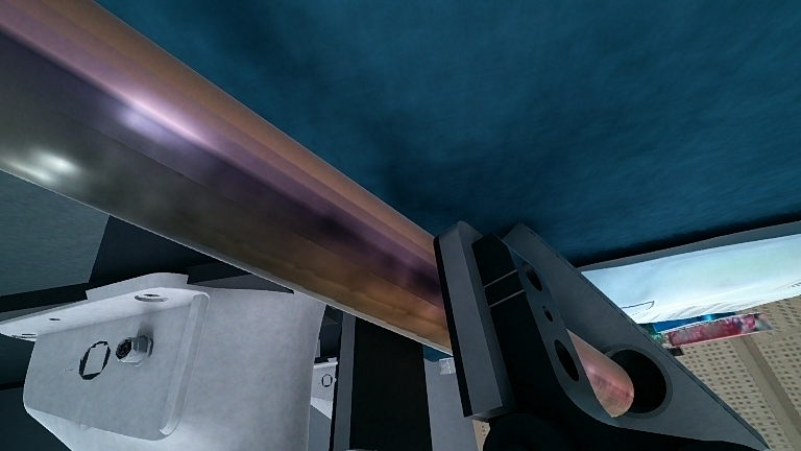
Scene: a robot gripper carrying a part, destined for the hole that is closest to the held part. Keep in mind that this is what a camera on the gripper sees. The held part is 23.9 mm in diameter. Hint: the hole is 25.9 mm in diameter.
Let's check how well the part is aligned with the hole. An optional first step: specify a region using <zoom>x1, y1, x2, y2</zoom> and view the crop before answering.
<zoom>530, 271, 710, 451</zoom>
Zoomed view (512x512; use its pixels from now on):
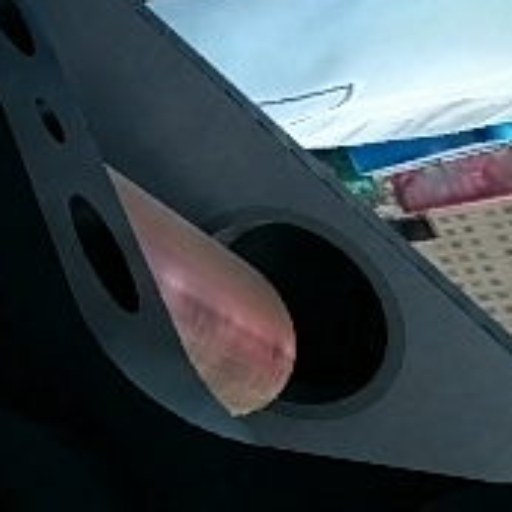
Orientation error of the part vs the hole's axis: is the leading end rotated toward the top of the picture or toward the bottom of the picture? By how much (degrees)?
Down, 14°
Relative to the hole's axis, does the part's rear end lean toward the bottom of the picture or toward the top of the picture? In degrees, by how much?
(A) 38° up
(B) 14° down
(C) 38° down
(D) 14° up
D
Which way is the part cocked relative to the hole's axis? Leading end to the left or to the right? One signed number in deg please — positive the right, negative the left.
5
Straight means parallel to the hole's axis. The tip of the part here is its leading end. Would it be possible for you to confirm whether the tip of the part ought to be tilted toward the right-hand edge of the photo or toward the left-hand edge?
It ought to be tilted toward the left-hand edge.
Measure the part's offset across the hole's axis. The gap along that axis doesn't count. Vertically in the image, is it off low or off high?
Low
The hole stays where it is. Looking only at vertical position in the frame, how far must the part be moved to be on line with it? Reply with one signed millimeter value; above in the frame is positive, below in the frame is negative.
+3.1 mm
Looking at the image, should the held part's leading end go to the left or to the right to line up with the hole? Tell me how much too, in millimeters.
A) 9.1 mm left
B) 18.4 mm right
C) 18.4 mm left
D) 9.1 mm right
D
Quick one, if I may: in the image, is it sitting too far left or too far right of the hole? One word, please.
left
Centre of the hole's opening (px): (281, 309)
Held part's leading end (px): (209, 330)
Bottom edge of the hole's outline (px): (302, 404)
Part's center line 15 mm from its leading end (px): (172, 310)
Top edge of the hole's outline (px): (261, 220)
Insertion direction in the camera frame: [0.65, 0.27, 0.71]
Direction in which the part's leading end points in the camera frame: [0.70, 0.47, 0.54]
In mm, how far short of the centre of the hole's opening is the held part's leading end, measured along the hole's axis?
Can't tell exactly when looking along the axis: roughly 0 to 15 mm. A side view would help.
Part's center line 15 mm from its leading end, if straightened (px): (186, 338)
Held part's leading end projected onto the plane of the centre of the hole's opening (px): (219, 327)
